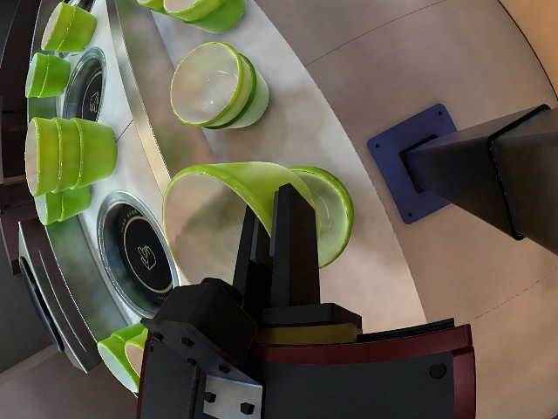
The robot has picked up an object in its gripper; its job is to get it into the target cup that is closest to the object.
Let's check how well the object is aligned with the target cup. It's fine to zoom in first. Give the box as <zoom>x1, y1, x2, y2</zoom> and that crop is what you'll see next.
<zoom>180, 100, 410, 330</zoom>
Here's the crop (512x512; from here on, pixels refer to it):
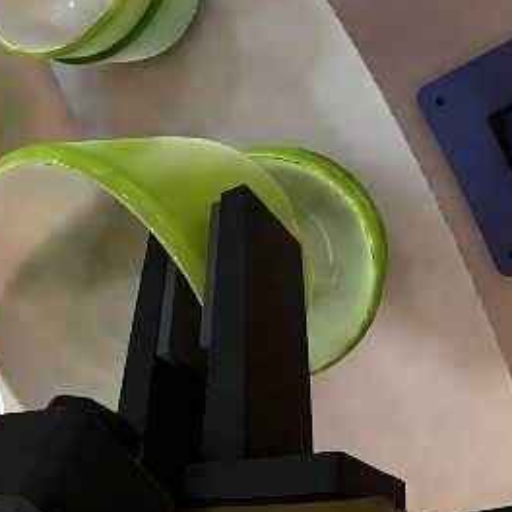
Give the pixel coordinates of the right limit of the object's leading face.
x=315, y=277
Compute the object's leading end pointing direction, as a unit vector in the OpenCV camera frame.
[0.51, -0.33, 0.79]
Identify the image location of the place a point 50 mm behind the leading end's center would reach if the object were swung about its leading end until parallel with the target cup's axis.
x=136, y=294
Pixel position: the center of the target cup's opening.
x=259, y=272
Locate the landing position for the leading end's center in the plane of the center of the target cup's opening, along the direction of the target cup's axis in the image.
x=238, y=237
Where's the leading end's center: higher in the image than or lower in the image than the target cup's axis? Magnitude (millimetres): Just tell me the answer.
higher, 15.5 mm
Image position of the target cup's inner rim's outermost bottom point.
x=257, y=376
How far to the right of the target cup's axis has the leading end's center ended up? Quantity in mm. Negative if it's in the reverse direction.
-10.1
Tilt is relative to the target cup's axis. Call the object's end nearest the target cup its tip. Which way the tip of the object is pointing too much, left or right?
It points too much to the right.
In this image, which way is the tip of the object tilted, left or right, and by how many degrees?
Right, 11 degrees
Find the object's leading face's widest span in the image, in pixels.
241 px
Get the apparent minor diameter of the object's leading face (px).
185 px
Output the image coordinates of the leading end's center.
x=201, y=257
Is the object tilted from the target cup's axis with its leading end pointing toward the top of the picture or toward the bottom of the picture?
up
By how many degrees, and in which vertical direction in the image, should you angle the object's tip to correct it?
10° down
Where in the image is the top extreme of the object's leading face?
x=189, y=137
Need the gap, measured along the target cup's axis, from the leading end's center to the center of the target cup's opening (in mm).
43.7 mm
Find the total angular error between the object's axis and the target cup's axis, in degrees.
14 degrees
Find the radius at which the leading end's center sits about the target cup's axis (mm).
18.5 mm
